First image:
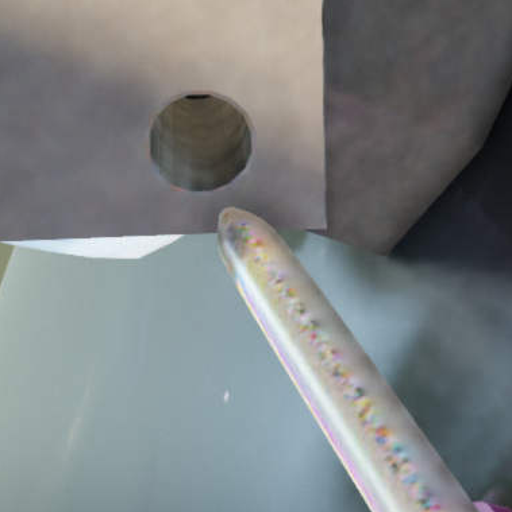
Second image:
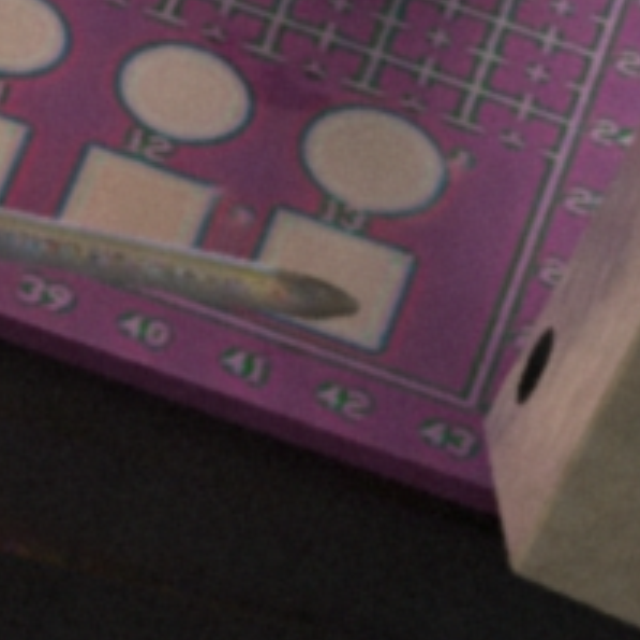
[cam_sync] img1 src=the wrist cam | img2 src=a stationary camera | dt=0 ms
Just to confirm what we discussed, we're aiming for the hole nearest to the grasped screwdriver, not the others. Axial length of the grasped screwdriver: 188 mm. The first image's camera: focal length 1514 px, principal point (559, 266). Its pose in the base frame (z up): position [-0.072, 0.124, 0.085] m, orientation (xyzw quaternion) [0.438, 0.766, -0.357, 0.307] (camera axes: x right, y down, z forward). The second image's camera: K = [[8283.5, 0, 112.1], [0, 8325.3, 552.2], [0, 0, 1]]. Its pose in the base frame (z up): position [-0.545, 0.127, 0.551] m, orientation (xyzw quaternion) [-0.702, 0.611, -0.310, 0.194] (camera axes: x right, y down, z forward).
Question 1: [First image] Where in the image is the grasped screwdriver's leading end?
(227, 213)
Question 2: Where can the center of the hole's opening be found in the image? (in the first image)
(200, 143)
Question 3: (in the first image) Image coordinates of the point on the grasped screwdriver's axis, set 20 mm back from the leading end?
(339, 392)
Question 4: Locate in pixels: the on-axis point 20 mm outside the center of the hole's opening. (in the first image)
(204, 244)
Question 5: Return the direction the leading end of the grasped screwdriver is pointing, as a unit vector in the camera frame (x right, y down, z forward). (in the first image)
[-0.46, -0.51, 0.72]
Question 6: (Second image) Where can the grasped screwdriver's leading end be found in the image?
(360, 308)
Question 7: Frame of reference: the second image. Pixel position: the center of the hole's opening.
(535, 365)
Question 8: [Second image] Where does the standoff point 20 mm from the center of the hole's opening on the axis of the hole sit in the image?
(327, 273)
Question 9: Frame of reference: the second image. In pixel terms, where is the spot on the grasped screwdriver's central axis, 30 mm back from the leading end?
(19, 233)
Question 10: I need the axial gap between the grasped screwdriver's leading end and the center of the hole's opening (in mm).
16 mm
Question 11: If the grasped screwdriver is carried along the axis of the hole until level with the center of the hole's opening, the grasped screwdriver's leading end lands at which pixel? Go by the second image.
(528, 382)
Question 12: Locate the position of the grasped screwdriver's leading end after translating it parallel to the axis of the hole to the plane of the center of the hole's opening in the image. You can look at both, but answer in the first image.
(220, 135)
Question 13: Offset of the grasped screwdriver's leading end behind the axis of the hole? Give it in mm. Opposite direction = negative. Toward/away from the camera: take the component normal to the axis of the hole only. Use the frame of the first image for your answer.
-1
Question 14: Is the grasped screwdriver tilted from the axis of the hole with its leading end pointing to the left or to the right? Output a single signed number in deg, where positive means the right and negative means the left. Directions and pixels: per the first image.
-15.0
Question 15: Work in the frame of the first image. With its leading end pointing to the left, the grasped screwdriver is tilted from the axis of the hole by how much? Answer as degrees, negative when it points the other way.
15.0
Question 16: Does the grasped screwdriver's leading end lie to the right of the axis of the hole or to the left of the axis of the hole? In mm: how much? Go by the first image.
Right, 2 mm
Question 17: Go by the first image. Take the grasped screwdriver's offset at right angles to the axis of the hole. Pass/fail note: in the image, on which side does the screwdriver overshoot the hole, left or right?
Right
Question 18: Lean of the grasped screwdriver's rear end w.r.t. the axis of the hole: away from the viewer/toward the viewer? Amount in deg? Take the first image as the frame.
Away, 10.8 deg
